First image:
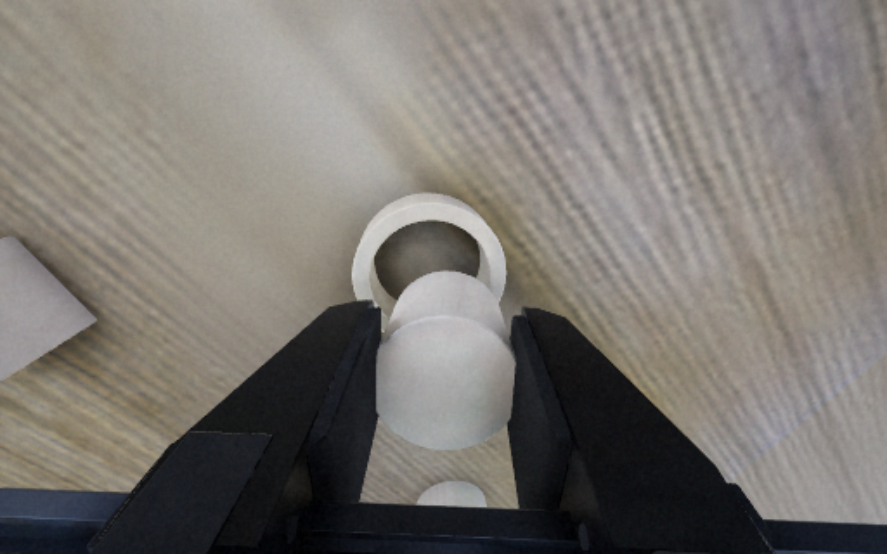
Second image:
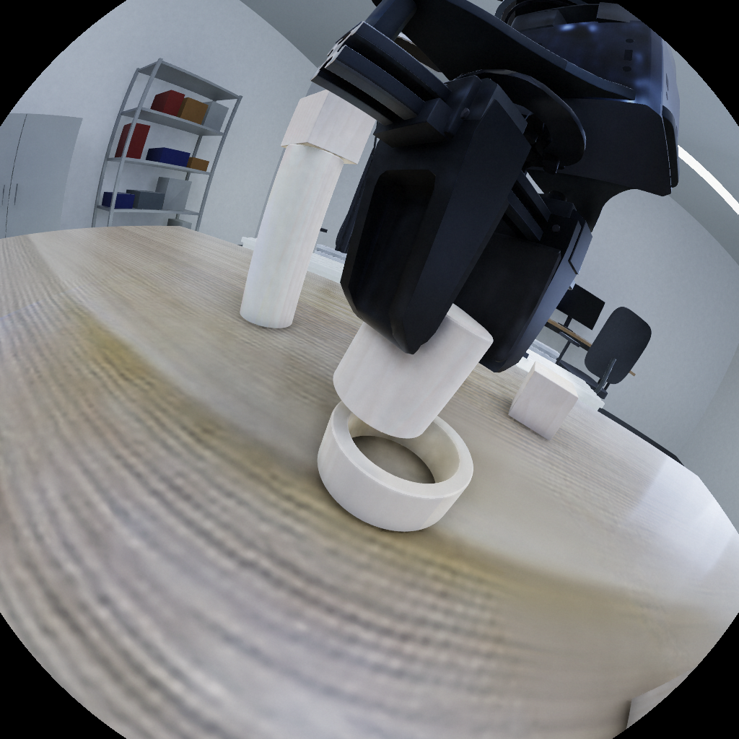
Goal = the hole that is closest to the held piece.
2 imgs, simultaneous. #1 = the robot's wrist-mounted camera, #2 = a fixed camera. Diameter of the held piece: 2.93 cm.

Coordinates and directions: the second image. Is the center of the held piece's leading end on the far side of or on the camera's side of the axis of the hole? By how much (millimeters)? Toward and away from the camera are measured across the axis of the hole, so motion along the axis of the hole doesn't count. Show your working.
The second image: leading end at (381, 399), hole at (406, 436)
The first image: leading end at (447, 322), hole at (431, 280)
Let g be the gap along the axis, d the offset away from the second image's camera, and s the offset to the right in the second image
s ≈ -10.7 mm
In the second image it looks 5.6 mm out along the axis: 0.84 g + 0.54 d + 0.04 s = 5.6
In the first image it looks 2.5 mm across the axis (right is positive): -0.85 d - 0.53 s = 2.5
Solving: g = 4.8 mm, d = 3.7 mm
So: far side, 3.7 mm
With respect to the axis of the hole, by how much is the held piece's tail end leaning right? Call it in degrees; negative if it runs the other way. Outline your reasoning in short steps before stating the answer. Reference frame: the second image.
Leading end at (381, 399)
10 mm back along its center line: (400, 370)
If it were straight, that would be at (394, 368)
The difference has a component of 6.3 px right
At about 3.84 px/mm, that's 6.3 / 3.84 = 1.6 mm
Its tail end leans asin(1.6 / 10) = 9° that way, so its leading end points left
So: 9
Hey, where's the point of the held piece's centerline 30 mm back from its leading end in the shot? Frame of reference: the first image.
(444, 385)
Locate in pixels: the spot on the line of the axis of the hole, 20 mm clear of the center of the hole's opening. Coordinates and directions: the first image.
(436, 315)
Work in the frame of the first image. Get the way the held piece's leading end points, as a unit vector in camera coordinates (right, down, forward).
[0.03, -0.28, 0.96]
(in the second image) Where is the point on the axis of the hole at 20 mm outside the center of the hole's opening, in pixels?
(439, 373)
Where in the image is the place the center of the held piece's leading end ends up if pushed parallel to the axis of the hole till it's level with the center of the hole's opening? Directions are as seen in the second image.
(375, 412)
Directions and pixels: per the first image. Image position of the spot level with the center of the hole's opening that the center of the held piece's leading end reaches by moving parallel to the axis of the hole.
(445, 314)
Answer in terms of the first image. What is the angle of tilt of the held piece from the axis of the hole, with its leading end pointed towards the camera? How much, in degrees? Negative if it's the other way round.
-7
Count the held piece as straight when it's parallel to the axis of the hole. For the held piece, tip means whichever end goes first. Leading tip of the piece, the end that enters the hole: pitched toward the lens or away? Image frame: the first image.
Away
